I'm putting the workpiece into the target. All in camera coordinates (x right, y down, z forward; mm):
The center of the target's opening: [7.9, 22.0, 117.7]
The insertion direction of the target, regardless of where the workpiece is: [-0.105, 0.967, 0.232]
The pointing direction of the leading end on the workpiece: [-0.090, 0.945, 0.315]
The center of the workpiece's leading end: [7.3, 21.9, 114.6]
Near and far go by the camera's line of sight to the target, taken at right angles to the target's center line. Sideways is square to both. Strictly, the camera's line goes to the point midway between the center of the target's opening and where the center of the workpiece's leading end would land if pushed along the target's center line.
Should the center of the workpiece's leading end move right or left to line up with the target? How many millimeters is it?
0.3 mm right

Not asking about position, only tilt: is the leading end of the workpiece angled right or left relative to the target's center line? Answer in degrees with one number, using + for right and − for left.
0.3

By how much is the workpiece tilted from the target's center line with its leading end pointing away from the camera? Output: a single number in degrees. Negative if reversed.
5.0

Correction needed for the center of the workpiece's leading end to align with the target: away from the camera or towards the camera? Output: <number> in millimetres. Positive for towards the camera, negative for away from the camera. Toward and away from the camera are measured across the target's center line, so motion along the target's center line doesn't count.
-3.0
